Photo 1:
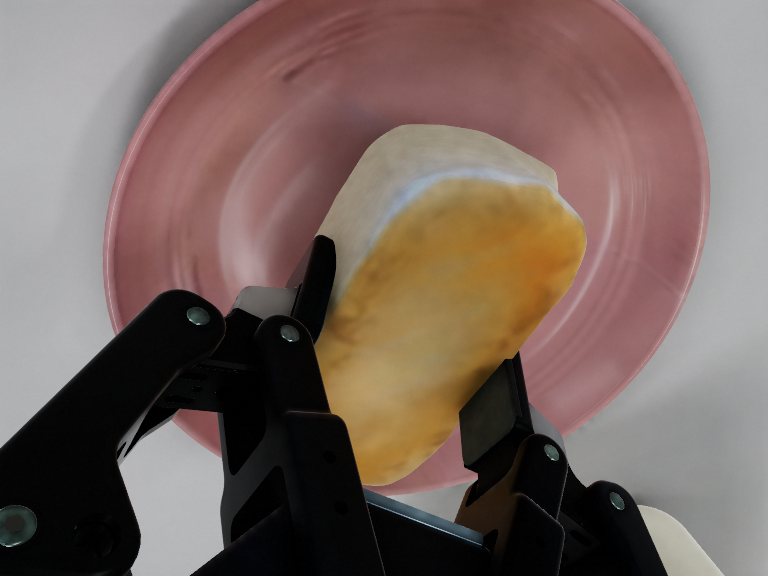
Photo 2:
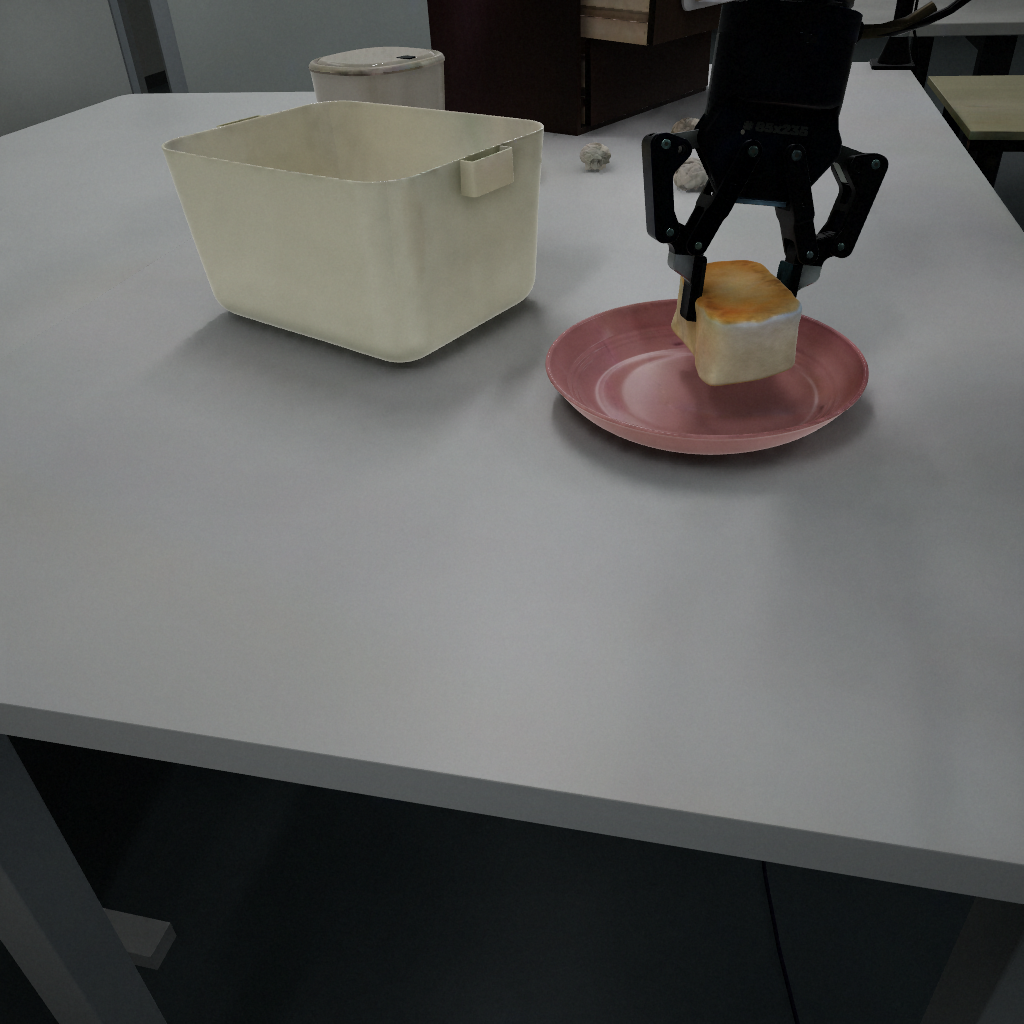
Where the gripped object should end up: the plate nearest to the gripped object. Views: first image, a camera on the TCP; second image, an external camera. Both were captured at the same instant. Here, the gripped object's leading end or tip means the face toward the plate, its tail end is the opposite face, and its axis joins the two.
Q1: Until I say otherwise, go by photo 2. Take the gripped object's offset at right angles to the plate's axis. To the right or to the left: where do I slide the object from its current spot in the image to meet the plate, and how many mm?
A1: To the left, 17.0 mm

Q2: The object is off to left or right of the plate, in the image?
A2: Right

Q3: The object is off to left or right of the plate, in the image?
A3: Right

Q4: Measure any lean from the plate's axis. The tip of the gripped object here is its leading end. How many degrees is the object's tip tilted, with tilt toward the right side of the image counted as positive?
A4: 5°

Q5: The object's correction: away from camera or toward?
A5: Toward the camera.
